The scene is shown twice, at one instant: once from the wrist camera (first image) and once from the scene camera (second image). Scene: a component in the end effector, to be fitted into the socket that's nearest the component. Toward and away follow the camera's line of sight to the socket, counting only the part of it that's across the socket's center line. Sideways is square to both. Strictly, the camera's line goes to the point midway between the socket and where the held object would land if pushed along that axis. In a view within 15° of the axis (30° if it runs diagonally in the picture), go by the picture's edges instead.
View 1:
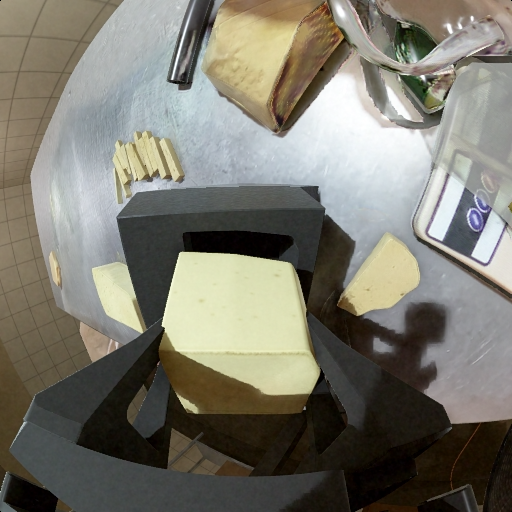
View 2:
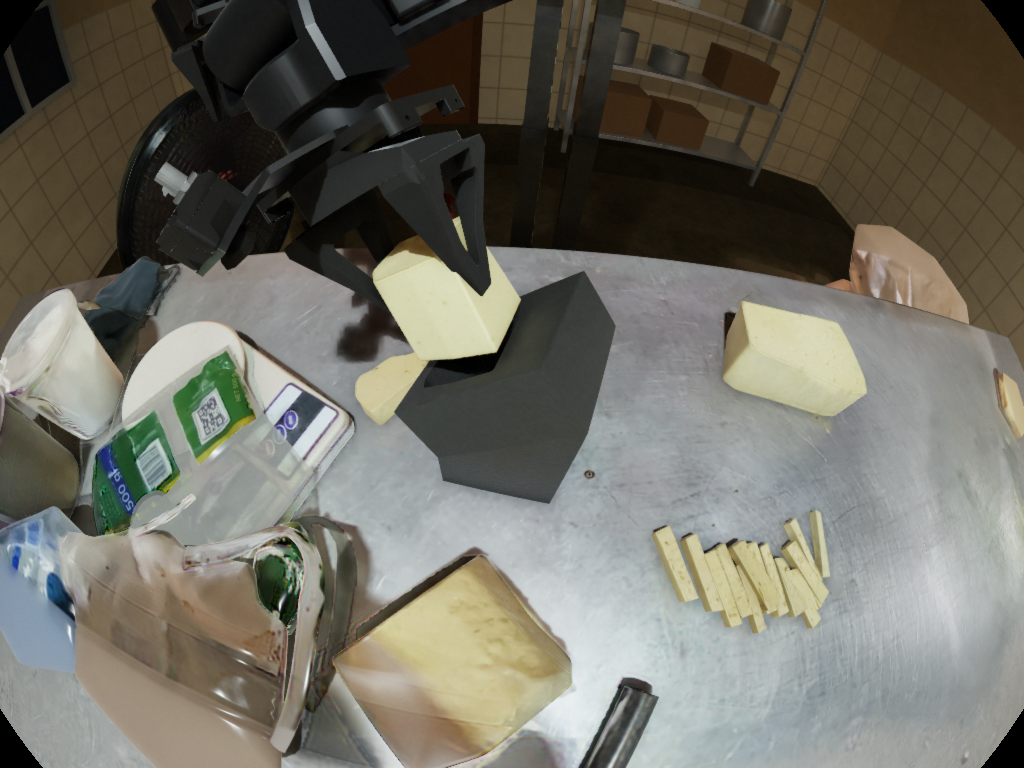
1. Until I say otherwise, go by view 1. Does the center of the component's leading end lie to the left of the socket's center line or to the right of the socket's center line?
Left
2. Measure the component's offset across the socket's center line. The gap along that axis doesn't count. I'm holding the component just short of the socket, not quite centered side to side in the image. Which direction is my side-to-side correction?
Rightward.
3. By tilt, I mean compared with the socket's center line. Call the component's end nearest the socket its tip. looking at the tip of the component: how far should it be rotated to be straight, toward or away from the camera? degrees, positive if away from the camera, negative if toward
-3°
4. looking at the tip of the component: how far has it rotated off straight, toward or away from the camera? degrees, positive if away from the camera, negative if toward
+3°
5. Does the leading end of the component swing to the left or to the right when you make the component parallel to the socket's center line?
Left
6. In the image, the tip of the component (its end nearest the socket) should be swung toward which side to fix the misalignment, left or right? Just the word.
left
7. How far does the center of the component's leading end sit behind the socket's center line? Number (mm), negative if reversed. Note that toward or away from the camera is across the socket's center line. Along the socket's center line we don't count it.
7
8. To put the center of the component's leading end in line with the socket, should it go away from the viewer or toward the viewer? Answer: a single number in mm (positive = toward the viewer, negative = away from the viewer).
7
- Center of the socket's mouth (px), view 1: (243, 270)
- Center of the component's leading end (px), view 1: (240, 291)
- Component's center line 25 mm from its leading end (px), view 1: (239, 324)
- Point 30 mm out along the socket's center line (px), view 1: (253, 306)
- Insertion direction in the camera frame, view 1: [-0.18, -0.51, 0.84]
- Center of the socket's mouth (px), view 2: (467, 355)
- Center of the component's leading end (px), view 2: (467, 333)
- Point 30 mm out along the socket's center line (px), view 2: (436, 315)
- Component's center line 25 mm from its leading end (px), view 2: (446, 298)
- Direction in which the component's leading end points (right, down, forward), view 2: [0.42, 0.72, 0.55]
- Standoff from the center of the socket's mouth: 9 mm
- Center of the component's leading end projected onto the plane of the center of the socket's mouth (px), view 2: (476, 345)
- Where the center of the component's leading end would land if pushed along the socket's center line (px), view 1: (238, 281)
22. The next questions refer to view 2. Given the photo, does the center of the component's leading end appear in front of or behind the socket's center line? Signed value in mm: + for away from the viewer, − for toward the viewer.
3
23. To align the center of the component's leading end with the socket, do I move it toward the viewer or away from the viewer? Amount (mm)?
3 mm toward
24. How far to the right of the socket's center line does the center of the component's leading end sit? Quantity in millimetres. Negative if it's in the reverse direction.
7
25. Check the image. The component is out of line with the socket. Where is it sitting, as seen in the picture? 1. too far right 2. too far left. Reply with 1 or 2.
1
